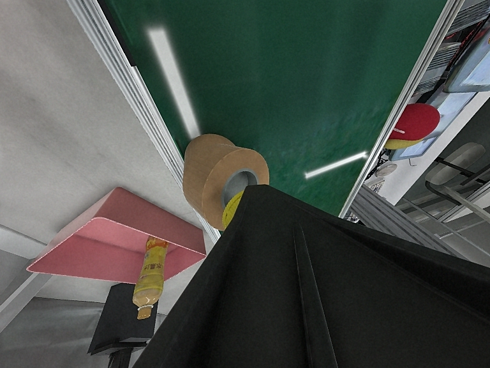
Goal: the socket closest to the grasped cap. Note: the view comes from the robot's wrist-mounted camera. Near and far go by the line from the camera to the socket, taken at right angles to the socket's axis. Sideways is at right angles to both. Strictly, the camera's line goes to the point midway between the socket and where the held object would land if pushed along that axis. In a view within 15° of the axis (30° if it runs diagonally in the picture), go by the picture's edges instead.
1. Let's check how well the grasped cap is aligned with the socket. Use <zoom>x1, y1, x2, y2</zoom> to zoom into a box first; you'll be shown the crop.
<zoom>170, 130, 320, 280</zoom>
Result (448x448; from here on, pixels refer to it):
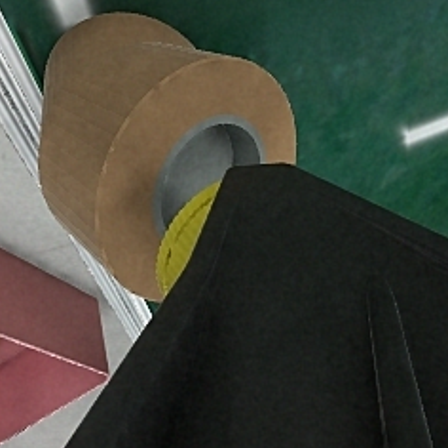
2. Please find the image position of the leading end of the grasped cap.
(224, 245)
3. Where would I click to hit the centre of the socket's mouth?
(215, 187)
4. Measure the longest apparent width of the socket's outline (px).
131
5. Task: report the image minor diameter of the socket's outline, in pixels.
89
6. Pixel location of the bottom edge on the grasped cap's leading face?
(181, 309)
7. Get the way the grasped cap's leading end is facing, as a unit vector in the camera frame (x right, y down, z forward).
[-0.56, -0.37, 0.74]
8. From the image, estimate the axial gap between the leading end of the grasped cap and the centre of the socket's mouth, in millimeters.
20.8
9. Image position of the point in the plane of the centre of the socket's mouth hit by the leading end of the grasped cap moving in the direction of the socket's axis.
(167, 207)
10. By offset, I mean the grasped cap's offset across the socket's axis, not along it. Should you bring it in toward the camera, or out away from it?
Out away from it
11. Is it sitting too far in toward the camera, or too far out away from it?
Too far in toward the camera
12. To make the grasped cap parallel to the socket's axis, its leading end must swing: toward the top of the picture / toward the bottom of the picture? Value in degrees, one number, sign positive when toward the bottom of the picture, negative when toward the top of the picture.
7.0
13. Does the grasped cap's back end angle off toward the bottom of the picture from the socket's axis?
yes
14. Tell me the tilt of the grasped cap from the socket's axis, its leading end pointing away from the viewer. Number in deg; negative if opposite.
3.5
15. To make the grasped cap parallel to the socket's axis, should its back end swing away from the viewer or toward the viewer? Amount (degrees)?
3.5 deg away
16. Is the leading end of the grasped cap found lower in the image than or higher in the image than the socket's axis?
lower
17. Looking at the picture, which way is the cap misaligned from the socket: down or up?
Down
